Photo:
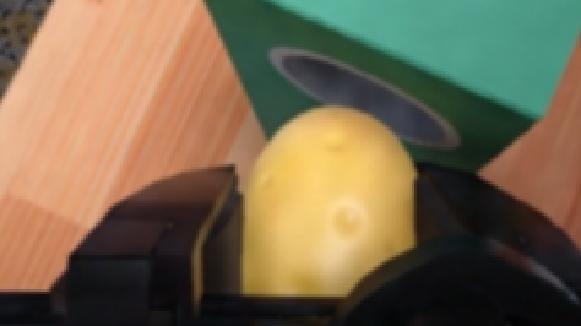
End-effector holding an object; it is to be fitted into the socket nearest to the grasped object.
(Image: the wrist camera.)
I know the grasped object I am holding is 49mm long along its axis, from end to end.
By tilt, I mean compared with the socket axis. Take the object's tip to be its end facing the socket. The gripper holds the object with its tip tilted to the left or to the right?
The tip is tilted to the left.

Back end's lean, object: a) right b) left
a

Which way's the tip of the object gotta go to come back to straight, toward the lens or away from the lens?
Toward

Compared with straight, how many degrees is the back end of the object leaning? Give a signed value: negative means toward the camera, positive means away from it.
-2°

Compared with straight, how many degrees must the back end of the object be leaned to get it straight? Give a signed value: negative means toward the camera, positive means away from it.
+2°

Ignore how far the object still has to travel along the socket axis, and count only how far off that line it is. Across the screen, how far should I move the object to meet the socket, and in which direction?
3.1 mm to the right
